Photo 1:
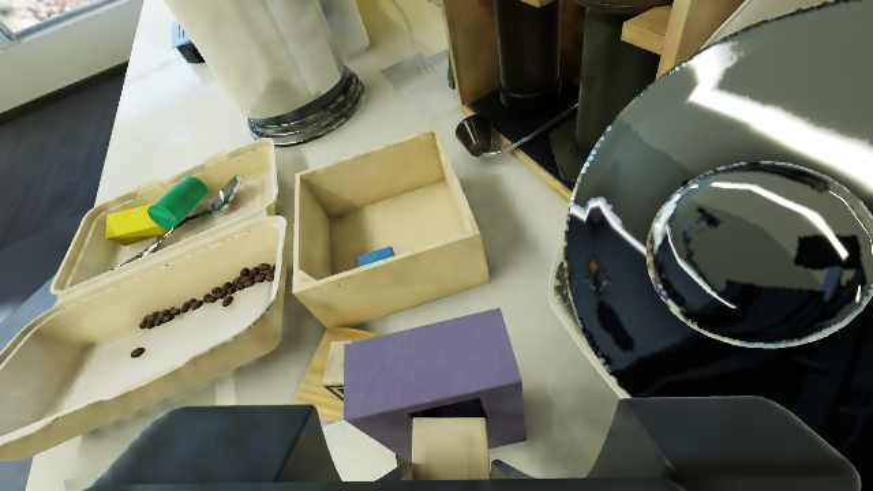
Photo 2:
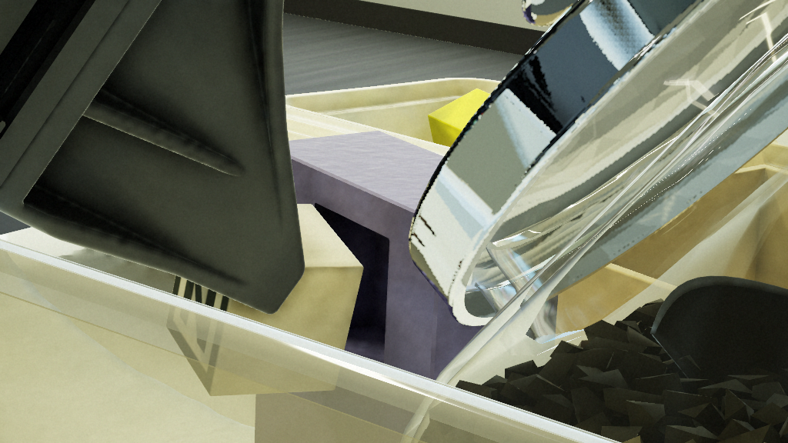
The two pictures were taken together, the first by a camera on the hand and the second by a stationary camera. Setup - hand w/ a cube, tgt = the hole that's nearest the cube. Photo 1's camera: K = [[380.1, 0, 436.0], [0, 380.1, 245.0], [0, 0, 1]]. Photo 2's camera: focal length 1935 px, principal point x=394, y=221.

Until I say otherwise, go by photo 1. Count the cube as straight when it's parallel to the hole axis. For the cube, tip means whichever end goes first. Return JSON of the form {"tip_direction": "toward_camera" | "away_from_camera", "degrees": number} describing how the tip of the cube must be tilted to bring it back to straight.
{"tip_direction": "toward_camera", "degrees": 4.1}
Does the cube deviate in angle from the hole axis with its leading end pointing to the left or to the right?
Right
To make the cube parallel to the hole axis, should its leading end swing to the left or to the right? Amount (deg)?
8.0° left
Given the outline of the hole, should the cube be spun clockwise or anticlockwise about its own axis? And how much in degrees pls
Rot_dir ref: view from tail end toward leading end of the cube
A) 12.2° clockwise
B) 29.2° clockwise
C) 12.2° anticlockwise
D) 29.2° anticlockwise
C
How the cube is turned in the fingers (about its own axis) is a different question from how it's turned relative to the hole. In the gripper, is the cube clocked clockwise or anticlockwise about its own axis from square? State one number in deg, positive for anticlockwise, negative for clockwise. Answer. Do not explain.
-1.2
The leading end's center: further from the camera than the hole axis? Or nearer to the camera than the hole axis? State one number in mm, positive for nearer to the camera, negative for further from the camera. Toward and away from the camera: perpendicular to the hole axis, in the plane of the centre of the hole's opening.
-1.7
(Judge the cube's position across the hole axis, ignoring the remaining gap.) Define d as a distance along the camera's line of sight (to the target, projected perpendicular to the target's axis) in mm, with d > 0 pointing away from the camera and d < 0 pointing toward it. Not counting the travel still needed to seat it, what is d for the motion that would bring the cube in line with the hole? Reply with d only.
-1.7
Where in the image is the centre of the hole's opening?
x=450, y=416
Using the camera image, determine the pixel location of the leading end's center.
x=448, y=430
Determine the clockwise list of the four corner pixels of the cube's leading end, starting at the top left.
x=413, y=417, x=485, y=417, x=479, y=441, x=416, y=441
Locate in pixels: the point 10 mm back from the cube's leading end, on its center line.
x=449, y=456
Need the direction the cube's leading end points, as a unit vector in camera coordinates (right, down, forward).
[0.00, -0.72, 0.69]
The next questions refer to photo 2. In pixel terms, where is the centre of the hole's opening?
x=348, y=289
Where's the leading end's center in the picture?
x=324, y=296
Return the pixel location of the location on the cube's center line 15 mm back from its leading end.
x=261, y=297
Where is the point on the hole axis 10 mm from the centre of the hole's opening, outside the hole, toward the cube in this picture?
x=309, y=295
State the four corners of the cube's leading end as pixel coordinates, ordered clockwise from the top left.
x=312, y=203, x=365, y=265, x=335, y=391, x=285, y=323
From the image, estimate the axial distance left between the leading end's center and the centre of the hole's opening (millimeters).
5.0
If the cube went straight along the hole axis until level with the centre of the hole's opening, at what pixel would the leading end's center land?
x=343, y=292
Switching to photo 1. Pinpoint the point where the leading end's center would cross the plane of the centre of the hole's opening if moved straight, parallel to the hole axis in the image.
x=446, y=417
